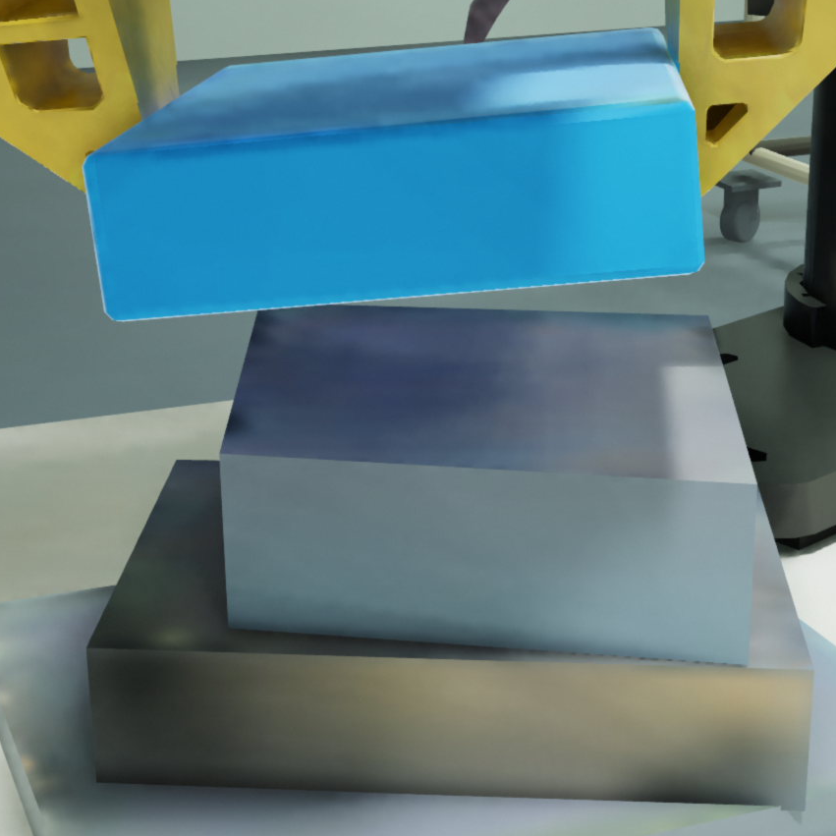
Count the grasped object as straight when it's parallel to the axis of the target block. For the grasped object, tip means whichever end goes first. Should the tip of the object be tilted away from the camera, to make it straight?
Yes

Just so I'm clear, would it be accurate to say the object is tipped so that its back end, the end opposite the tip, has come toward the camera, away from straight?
No

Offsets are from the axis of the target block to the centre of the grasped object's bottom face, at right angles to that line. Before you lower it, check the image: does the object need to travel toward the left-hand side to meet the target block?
No

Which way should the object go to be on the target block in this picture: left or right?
right

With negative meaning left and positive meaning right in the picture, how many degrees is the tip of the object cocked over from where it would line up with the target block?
5°

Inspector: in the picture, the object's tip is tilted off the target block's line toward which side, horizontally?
Right
